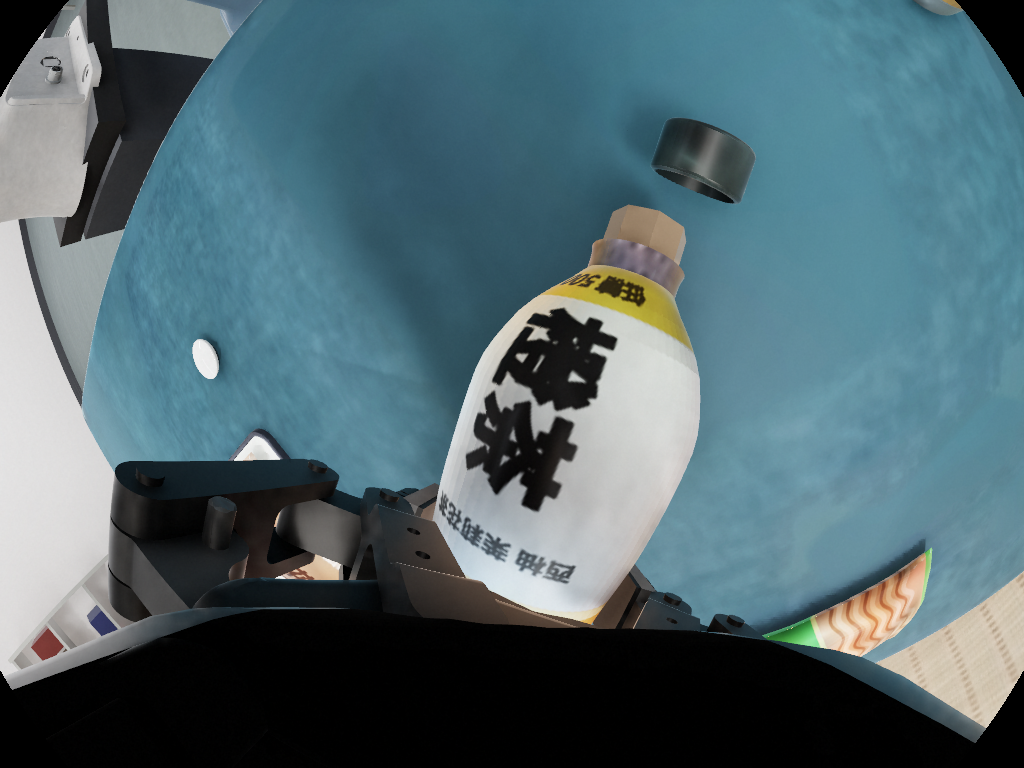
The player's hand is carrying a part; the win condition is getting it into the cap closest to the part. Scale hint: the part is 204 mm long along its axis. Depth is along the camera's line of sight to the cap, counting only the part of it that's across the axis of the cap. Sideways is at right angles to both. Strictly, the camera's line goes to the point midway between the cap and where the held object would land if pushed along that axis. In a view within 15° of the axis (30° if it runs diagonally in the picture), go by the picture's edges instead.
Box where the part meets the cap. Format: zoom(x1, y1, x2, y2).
zoom(440, 50, 920, 530)
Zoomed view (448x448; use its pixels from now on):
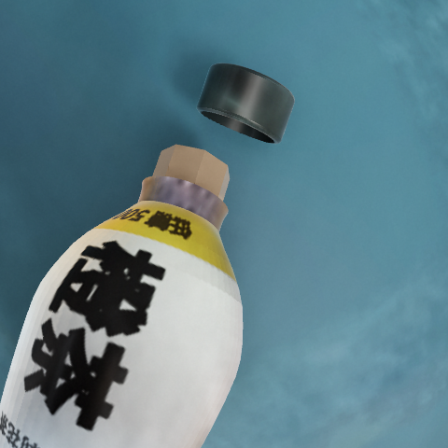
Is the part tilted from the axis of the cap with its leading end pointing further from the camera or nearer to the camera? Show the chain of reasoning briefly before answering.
If it were straight, the part would be seen about 90° from end-on
It's seen about 65° from end-on
Its tail end leans 90 - 65 = 25° nearer to the camera, so its leading end points further from the camera
Answer: further
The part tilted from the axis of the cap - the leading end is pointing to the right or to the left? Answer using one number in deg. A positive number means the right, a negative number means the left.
-3
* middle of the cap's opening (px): [237, 126]
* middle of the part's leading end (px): [196, 164]
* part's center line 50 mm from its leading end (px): [146, 305]
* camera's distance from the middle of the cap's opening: 13.1 cm
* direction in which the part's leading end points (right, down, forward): [0.36, -0.93, -0.05]
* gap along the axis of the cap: 17.4 mm
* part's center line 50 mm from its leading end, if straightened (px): [144, 294]
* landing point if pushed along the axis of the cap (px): [213, 116]
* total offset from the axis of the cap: 8.7 mm
